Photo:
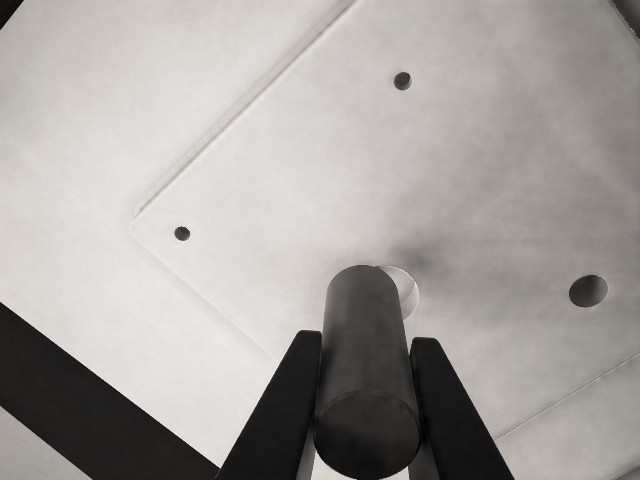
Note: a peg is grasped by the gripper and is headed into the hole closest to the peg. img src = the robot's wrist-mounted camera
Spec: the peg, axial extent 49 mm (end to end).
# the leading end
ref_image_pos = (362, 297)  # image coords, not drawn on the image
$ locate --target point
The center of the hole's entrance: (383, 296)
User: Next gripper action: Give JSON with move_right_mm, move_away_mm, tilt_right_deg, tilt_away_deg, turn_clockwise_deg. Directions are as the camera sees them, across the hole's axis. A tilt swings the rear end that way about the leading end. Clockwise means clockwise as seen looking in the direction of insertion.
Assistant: {"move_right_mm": 4.9, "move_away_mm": 8.2, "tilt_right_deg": 0, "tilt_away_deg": 7, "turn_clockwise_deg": 0}
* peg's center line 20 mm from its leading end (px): (363, 341)
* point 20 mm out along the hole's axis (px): (388, 345)
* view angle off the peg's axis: 25°
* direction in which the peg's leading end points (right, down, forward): [0.05, -0.33, 0.94]
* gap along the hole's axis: 13 mm
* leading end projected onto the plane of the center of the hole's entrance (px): (360, 269)
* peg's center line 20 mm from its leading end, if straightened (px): (364, 352)
